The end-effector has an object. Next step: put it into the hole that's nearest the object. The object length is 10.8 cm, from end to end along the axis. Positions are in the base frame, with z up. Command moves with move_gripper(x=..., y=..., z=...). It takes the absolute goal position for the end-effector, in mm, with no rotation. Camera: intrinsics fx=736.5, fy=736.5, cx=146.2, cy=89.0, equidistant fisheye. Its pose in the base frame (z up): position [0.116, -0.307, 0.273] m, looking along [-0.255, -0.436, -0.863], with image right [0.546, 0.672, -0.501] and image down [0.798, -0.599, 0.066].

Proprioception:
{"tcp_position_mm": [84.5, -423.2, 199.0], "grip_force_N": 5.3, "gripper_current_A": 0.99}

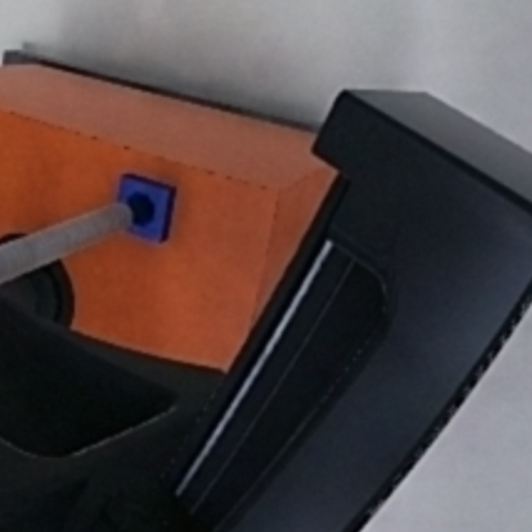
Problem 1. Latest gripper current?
0.99 A

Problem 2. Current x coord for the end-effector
84.5 mm

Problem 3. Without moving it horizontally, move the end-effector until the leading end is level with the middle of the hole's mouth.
move_gripper(x=84.5, y=-423.2, z=188.5)

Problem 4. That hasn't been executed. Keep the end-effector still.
move_gripper(x=84.5, y=-423.2, z=199.0)
